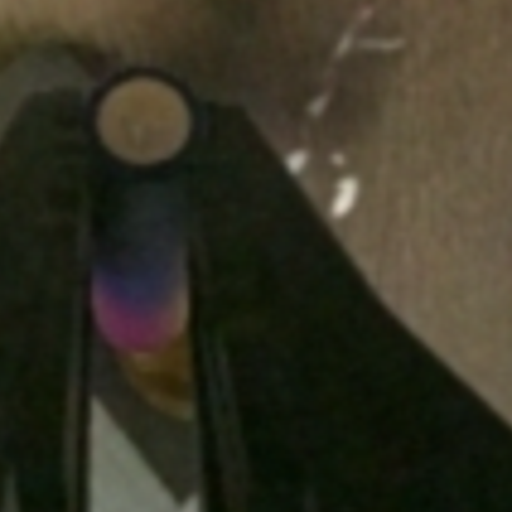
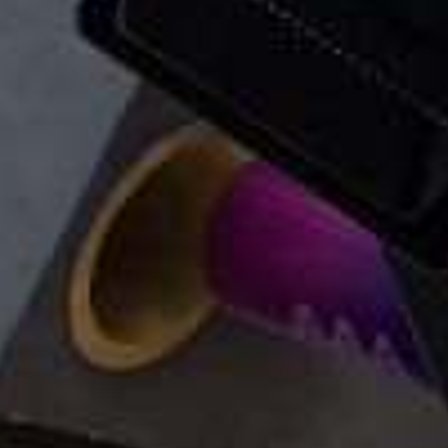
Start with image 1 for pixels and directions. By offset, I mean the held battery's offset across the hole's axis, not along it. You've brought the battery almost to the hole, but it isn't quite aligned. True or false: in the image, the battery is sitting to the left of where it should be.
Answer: True

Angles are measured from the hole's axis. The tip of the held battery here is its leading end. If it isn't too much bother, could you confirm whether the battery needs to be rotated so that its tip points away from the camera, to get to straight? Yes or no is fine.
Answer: No

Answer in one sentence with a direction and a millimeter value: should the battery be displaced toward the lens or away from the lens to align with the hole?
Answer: It should be displaced 1 mm toward the lens.

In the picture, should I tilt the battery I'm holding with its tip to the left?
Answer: Yes
